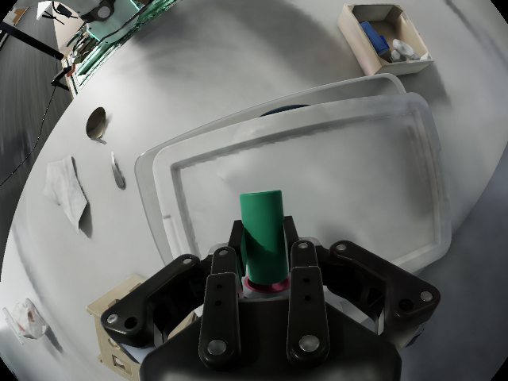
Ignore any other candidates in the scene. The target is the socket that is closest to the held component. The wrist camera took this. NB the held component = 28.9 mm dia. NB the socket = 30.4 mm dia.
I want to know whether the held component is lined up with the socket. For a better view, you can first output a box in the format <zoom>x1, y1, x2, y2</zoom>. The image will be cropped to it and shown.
<zoom>230, 160, 370, 300</zoom>
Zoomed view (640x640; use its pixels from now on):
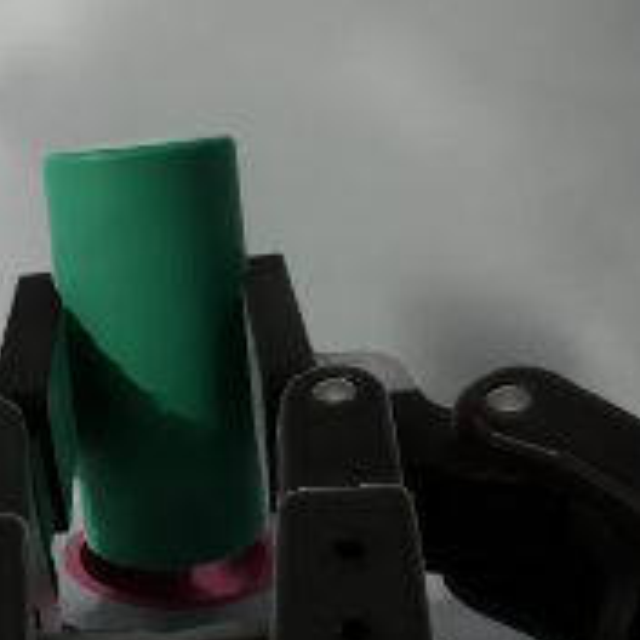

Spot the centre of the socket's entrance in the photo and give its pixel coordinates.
[174, 555]

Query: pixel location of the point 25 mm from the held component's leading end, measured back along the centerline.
[161, 382]

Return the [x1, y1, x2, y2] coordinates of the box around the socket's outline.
[79, 516, 270, 600]

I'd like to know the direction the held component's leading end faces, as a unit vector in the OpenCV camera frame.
[0.10, 0.99, 0.03]

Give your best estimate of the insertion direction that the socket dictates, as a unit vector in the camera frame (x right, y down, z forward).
[-0.01, 1.00, 0.04]

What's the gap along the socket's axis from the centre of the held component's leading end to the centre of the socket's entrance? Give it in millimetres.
4.3 mm

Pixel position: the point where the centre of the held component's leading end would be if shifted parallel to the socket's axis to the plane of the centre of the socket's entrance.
[174, 554]

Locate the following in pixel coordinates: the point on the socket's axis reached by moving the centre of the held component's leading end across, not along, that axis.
[175, 531]

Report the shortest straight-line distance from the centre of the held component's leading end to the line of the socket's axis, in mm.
0.1 mm
